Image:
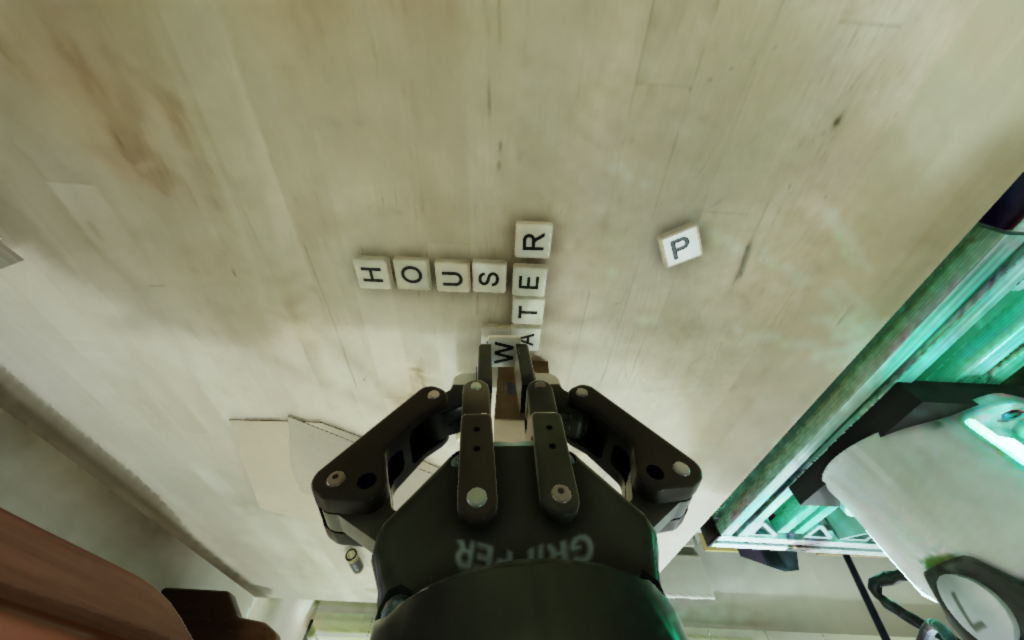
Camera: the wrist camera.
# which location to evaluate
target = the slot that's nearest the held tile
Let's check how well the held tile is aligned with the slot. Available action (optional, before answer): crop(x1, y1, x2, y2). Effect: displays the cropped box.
crop(450, 320, 570, 440)
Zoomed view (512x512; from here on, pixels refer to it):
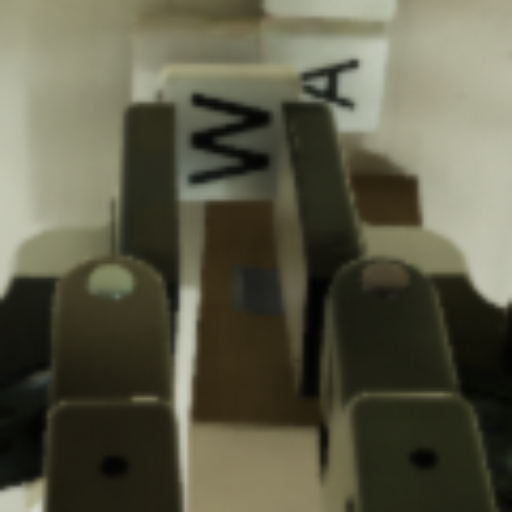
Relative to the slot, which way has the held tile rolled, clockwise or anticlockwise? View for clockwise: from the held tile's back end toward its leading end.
anticlockwise
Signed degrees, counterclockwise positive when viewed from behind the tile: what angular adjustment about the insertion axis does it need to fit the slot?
-5
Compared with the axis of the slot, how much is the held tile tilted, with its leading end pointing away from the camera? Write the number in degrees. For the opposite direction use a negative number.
-16
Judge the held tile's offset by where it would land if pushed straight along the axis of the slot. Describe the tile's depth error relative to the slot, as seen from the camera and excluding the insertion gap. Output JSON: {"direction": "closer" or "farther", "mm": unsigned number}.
{"direction": "farther", "mm": 1.6}
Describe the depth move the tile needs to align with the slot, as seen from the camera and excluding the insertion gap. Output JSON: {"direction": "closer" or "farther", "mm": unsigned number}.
{"direction": "closer", "mm": 1.6}
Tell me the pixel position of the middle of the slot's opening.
(317, 292)
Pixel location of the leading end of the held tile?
(227, 194)
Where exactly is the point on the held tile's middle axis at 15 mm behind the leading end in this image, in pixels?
(231, 97)
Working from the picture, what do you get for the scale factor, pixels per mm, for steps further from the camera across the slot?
5.1
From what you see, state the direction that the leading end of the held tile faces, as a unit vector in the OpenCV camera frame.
[-0.04, 0.94, 0.34]
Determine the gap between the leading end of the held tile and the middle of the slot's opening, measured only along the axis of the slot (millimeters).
17.0 mm
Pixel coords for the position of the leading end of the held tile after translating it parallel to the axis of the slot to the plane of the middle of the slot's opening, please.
(224, 278)
